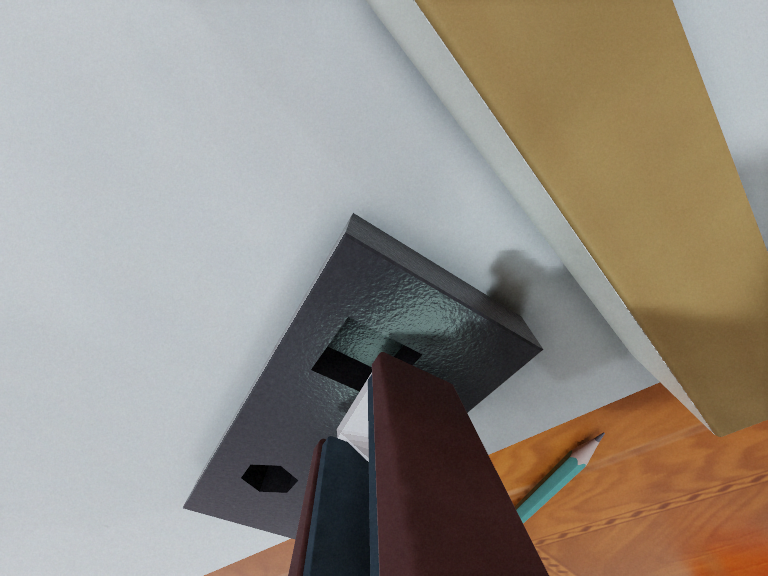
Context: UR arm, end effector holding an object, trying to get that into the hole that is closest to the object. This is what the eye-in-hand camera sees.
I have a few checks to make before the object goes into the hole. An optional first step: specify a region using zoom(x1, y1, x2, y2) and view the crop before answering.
zoom(280, 200, 580, 500)
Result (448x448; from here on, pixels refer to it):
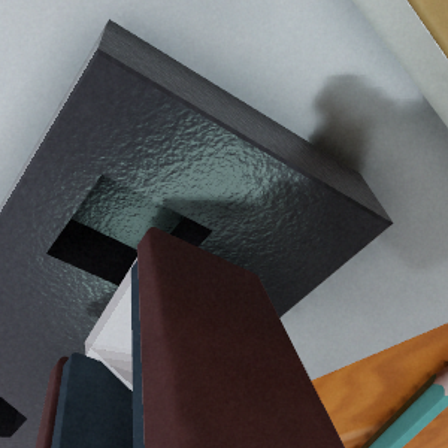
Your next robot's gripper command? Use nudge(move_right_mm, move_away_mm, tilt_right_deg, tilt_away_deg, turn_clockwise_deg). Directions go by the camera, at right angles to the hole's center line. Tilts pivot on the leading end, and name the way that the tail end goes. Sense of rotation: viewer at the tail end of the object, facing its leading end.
nudge(-7.4, -9.5, -14, 3, 4)
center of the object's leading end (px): (165, 311)
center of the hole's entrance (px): (127, 242)
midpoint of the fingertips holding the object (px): (152, 340)
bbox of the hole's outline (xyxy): [45, 174, 213, 299]
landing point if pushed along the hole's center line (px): (165, 280)
